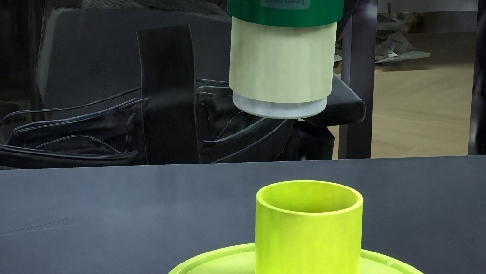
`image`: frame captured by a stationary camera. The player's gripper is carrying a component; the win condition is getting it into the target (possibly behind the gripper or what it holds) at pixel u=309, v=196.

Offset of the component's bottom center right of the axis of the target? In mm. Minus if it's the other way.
-9.0
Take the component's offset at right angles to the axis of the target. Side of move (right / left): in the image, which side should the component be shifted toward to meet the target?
Right
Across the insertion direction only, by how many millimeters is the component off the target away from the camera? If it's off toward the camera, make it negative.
-20.2 mm
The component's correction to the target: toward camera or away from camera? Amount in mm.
Away from camera, 20.2 mm.
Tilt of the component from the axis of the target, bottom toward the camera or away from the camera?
Away
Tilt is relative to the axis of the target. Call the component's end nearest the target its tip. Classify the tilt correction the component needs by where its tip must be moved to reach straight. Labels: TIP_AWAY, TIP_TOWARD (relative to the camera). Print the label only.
TIP_TOWARD
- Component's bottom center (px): [279, 104]
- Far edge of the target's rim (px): [309, 182]
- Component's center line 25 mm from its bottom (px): [284, 12]
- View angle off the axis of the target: 72 degrees
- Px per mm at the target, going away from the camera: 1.1
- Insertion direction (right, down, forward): [-0.01, 0.95, 0.30]
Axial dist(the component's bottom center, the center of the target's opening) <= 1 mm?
No
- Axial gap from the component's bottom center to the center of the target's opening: 32.2 mm
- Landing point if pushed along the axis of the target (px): [276, 219]
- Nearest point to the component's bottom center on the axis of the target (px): [313, 87]
